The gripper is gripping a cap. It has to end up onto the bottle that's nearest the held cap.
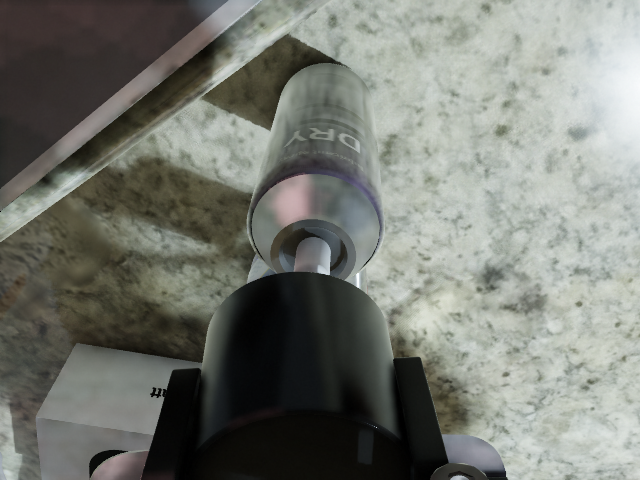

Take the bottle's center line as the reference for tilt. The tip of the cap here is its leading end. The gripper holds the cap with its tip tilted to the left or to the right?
The tip is tilted to the left.
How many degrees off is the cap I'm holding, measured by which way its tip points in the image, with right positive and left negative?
-5°
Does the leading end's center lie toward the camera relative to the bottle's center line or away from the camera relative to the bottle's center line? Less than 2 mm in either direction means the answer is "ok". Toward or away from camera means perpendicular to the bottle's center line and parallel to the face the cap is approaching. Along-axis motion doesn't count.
ok
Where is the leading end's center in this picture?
[298, 343]
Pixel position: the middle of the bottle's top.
[311, 280]
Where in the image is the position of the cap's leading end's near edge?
[305, 271]
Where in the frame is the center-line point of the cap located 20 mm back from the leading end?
[299, 397]
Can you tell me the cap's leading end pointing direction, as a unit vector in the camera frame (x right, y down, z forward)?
[-0.04, -0.56, 0.83]
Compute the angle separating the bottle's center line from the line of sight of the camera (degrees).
36
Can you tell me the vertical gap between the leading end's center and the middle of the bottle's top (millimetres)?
31
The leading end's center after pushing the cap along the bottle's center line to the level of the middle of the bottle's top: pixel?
[304, 278]
